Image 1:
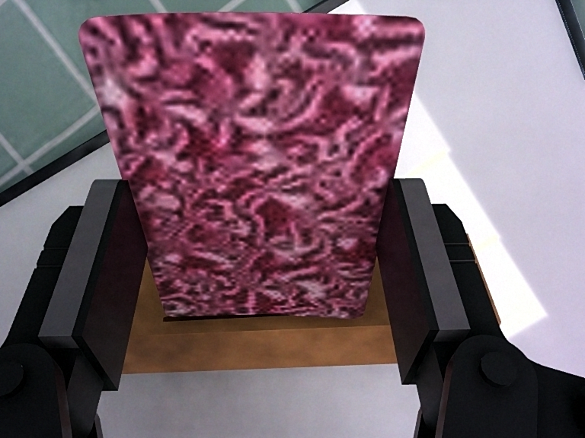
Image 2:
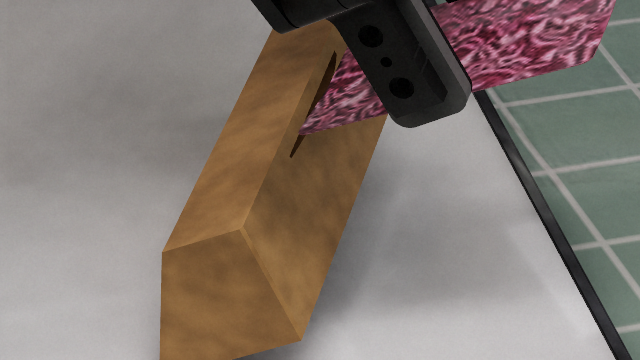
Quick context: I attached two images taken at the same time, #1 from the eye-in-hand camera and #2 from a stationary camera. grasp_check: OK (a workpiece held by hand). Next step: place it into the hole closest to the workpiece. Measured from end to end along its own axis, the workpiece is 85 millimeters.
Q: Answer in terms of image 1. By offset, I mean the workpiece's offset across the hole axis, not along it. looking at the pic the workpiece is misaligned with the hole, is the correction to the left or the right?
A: to the left

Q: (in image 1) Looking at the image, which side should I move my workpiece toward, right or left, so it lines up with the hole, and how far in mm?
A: Left, 2.1 mm

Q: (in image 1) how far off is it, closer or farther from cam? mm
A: closer, 7.1 mm

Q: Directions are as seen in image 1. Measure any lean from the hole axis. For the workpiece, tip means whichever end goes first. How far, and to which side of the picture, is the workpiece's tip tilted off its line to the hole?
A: 4° to the left

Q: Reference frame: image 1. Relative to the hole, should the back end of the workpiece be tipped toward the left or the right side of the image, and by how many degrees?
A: Toward the left side, 4 degrees
